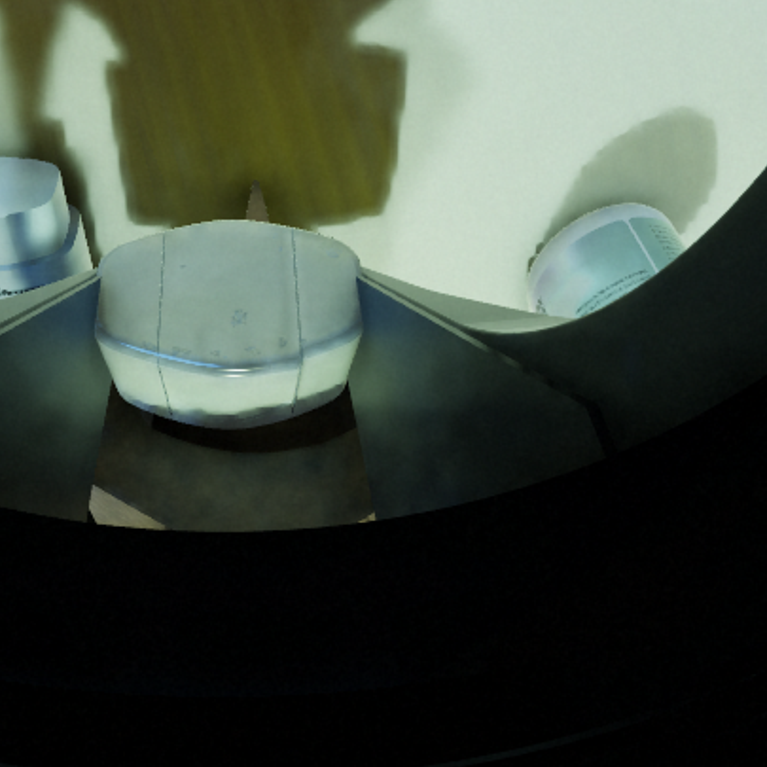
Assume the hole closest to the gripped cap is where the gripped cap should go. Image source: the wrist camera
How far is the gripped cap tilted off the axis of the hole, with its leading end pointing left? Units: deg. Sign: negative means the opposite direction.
1
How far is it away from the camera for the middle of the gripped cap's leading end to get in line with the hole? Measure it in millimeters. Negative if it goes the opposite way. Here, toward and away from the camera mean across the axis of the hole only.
-4
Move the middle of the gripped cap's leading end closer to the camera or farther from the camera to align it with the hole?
closer
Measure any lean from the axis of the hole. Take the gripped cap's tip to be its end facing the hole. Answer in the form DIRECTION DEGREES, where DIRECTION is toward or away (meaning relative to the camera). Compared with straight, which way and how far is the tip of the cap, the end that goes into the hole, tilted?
away 13
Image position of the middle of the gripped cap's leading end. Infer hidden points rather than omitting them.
[230, 356]
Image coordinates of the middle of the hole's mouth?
[259, 384]
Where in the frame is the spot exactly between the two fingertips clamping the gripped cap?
[223, 284]
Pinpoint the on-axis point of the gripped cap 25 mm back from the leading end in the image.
[227, 294]
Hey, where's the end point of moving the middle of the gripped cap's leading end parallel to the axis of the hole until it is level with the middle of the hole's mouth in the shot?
[231, 370]
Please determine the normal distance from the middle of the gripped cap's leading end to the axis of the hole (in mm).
6 mm
